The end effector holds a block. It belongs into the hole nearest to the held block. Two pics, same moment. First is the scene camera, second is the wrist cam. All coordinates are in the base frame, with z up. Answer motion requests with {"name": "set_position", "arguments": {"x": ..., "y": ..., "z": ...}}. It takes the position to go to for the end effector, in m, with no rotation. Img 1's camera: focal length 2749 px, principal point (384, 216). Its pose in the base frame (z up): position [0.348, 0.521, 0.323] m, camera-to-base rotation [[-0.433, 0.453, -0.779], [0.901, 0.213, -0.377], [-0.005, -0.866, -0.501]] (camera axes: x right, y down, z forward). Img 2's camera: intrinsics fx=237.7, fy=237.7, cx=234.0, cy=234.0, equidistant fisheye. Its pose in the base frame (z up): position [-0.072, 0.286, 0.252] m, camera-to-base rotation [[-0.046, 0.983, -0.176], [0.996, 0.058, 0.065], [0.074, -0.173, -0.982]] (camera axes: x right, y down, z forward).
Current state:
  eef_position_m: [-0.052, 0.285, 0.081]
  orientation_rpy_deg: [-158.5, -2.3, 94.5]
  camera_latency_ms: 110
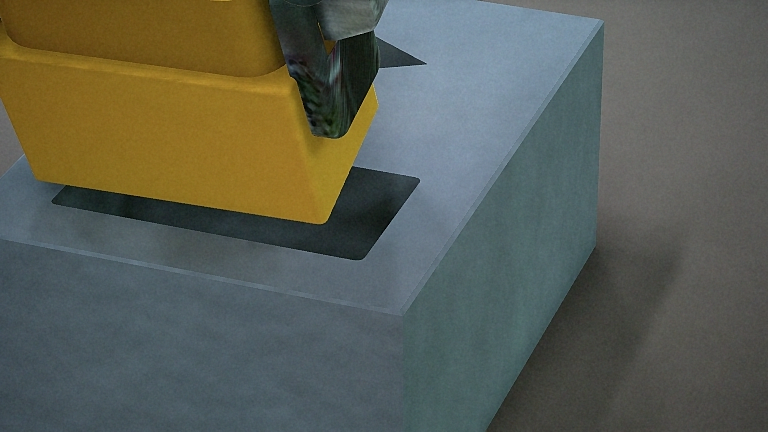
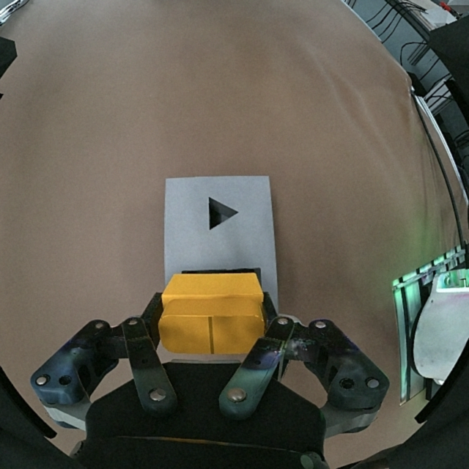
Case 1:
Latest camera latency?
110 ms
